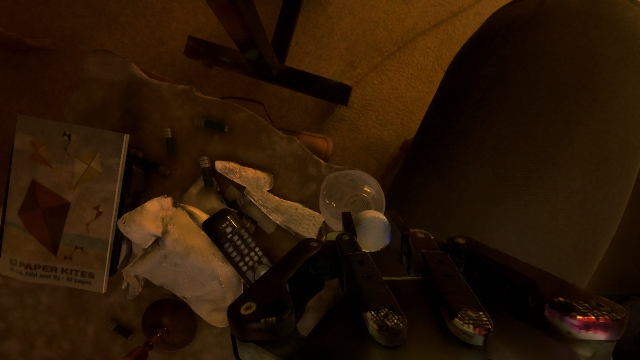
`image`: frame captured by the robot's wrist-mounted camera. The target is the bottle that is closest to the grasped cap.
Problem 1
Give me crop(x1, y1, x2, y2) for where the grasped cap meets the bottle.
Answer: crop(310, 180, 410, 280)
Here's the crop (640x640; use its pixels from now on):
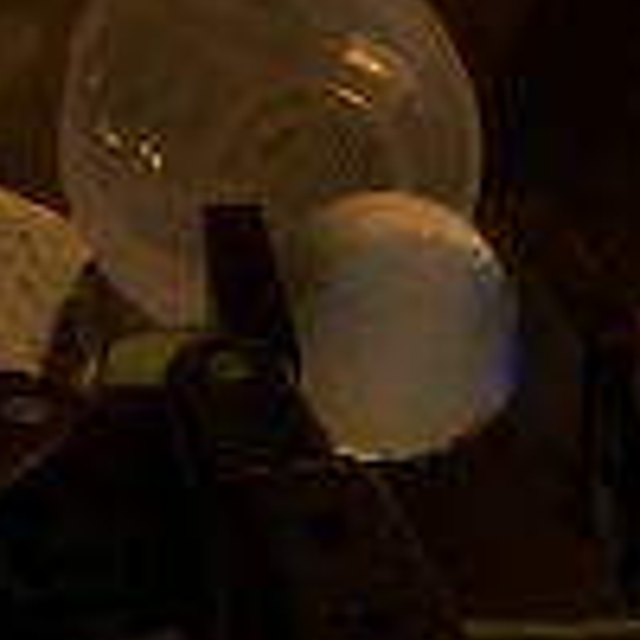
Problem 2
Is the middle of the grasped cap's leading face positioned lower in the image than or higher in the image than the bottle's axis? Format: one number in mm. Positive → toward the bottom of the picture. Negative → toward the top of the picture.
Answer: 11.0
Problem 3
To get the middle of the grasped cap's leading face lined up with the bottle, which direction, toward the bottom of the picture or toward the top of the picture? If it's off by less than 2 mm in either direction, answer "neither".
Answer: up
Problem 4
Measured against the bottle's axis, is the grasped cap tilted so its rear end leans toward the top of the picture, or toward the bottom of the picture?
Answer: down
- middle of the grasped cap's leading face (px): (379, 307)
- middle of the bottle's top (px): (321, 199)
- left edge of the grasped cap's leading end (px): (254, 306)
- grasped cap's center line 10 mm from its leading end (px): (396, 349)
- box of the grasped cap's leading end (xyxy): [254, 192, 504, 417]
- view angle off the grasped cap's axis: 29.2°
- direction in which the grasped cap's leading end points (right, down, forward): [0.02, -0.26, 0.97]
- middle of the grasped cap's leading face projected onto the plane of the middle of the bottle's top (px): (362, 287)
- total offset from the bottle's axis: 12.1 mm
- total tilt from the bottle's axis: 12.7°
